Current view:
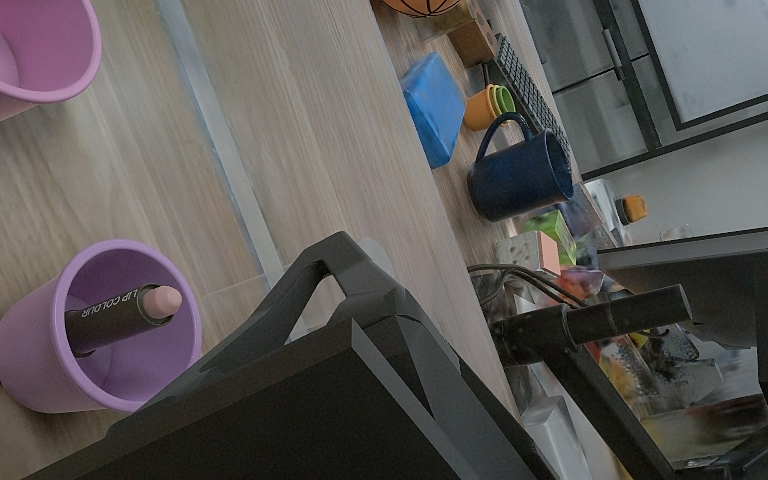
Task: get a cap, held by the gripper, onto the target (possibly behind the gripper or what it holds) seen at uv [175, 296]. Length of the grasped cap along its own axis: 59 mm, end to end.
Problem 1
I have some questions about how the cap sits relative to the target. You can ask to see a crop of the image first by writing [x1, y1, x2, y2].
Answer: [120, 230, 320, 430]
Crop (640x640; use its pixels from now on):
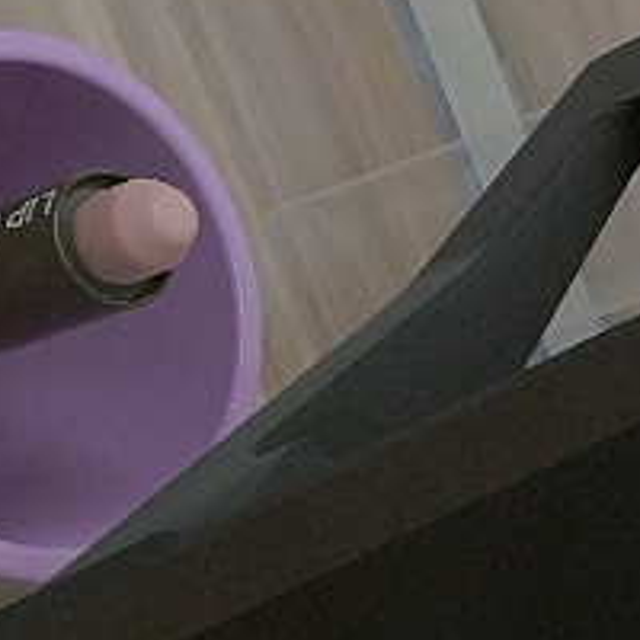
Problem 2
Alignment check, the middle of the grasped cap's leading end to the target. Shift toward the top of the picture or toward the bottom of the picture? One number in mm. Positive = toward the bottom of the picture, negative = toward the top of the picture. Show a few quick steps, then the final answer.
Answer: Leading end at (317, 299), target at (178, 214)
Gap along the axis ≈ 22.1 mm
Pushed straight on, it lands at (163, 348)
Its miss has a component of 122.7 px toward the bottom of the picture
Scale that way ≈ 9.67 px/mm
Offset = 122.7 / 9.67 = 12.7 mm
Final answer: -12.7
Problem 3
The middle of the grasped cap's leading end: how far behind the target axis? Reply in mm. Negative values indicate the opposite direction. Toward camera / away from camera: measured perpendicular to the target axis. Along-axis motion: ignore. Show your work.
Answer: Leading end at (317, 299), target at (178, 214)
Gap along the axis ≈ 22.1 mm
Pushed straight on, it lands at (163, 348)
Its miss has a component of 56.4 px toward the viewer
Scale that way ≈ 7.43 px/mm
Offset = 56.4 / 7.43 = 7.6 mm
Final answer: -7.6
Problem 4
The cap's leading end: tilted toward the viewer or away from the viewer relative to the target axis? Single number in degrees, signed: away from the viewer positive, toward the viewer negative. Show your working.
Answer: If it were straight, the cap would be seen about 46° from end-on
It's seen about 49° from end-on
Its tail end leans 49 - 46 = 3° away from the viewer, so its leading end points toward the viewer
Final answer: -3
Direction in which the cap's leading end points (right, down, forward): [-0.84, 0.30, 0.45]
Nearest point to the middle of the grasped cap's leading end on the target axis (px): (328, 160)
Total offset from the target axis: 14.8 mm
